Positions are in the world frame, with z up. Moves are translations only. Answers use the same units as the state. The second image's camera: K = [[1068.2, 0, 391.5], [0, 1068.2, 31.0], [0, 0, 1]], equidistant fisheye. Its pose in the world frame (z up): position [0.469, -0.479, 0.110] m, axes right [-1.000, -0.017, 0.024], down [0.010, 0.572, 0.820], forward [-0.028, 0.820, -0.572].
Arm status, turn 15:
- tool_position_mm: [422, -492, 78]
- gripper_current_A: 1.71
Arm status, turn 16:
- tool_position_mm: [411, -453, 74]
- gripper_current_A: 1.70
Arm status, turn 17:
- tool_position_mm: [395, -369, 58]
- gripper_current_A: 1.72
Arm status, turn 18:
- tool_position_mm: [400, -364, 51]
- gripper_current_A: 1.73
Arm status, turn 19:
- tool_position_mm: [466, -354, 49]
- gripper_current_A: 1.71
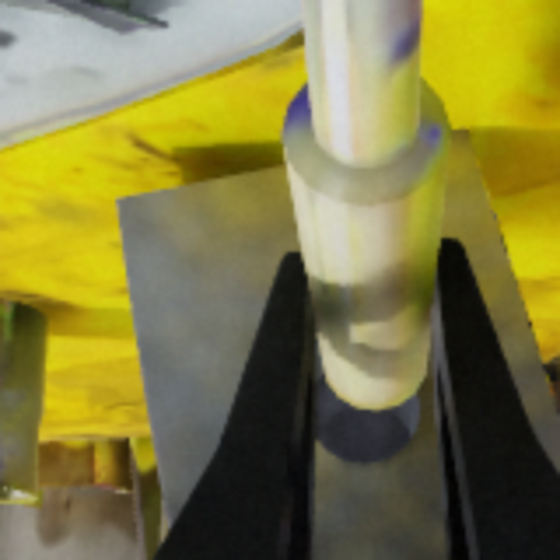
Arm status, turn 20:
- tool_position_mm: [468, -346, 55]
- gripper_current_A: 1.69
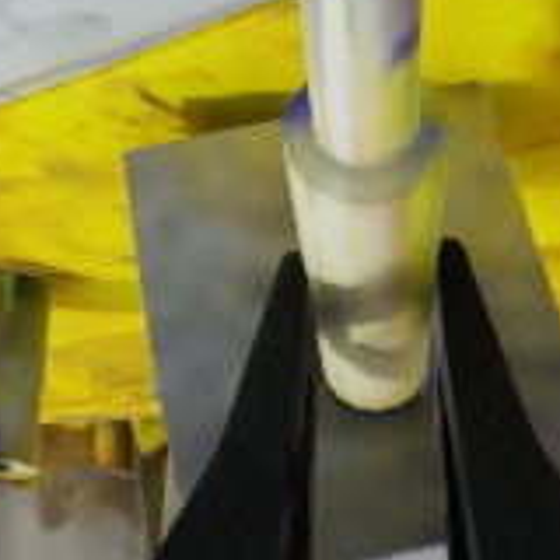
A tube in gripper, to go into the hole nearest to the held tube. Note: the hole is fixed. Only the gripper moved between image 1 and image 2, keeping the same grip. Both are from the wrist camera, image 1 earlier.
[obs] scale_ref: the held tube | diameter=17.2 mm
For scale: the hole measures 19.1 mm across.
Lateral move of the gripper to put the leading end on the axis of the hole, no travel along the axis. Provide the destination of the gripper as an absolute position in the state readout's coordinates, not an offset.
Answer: [468, -346, 55]
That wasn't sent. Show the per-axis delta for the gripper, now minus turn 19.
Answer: [2, 8, 6]
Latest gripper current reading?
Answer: 1.69 A
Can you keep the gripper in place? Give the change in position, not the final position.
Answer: [0, 0, 0]
